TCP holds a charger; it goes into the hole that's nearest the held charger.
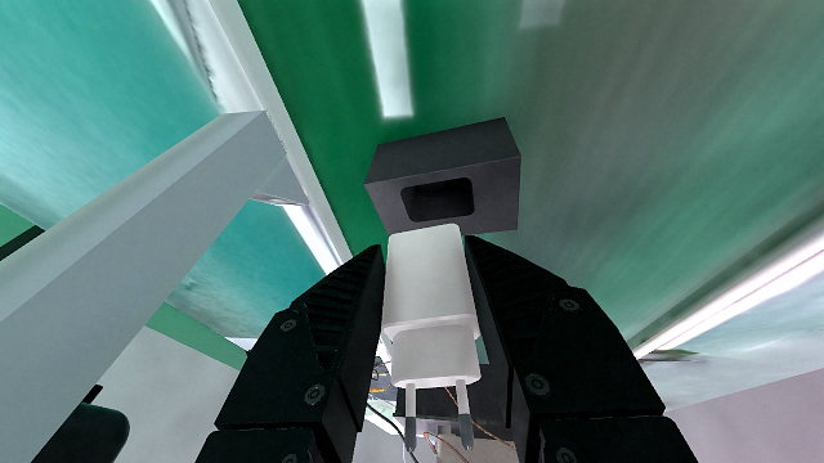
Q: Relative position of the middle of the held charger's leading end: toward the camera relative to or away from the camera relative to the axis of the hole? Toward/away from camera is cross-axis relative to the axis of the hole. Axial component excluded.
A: Away
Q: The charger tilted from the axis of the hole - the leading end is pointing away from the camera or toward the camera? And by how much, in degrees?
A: 1° away
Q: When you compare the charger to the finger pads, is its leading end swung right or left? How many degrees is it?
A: 0°
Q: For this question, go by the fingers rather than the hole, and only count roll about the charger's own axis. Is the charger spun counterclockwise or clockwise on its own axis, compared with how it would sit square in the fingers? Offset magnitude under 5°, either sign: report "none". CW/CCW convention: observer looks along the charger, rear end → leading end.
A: Counterclockwise
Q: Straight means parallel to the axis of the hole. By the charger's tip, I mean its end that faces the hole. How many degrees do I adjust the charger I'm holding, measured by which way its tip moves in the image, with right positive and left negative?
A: 5°
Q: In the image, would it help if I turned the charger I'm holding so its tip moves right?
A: Yes
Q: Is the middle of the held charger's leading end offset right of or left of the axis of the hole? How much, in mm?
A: 6.3 mm left
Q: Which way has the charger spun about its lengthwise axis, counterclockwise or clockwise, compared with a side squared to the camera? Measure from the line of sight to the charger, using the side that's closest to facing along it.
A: Counterclockwise
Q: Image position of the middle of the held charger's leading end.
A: (426, 242)
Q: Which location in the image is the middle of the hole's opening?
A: (438, 201)
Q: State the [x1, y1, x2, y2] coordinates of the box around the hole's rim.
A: [398, 176, 475, 223]
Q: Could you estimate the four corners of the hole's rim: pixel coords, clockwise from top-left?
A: (398, 188), (471, 176), (475, 214), (410, 223)
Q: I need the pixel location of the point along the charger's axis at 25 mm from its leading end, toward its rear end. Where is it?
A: (428, 279)
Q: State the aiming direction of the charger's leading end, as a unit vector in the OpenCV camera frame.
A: [-0.01, -0.71, 0.71]
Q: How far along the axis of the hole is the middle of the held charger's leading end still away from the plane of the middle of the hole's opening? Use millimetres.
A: 32.4 mm
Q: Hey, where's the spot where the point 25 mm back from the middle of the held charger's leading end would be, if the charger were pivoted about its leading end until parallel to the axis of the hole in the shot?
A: (424, 280)
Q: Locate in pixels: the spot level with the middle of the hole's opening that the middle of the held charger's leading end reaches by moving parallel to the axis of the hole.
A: (428, 205)
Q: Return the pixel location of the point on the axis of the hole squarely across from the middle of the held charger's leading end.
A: (437, 239)
